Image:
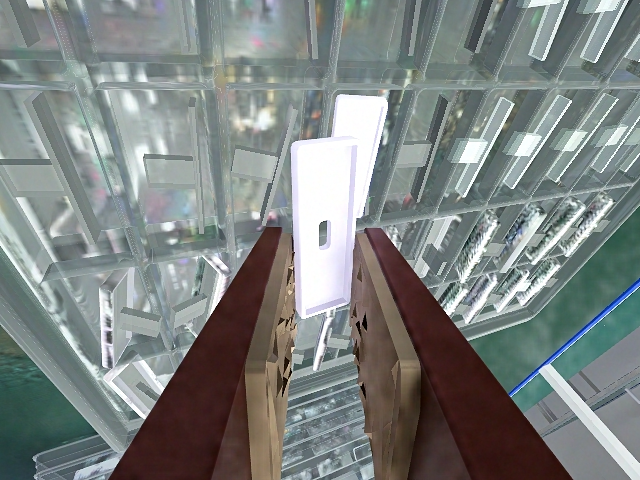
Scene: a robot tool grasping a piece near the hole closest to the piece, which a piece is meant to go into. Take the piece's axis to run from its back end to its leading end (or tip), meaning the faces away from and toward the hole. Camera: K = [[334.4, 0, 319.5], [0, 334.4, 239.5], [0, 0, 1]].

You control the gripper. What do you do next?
Swing the piece's back end 10° left and 10° away from the camera, pivoting on its leading end. Shift the piece 3.3 mm left. Then guide it straight in.

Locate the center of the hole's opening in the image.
(275, 177)

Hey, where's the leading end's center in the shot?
(321, 231)

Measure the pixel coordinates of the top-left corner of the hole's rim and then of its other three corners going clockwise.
(225, 89), (326, 89), (307, 233), (234, 245)

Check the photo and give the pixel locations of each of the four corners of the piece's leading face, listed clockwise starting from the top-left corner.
(289, 140), (353, 134), (343, 295), (295, 311)

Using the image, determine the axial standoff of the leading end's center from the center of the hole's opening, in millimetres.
24.1 mm
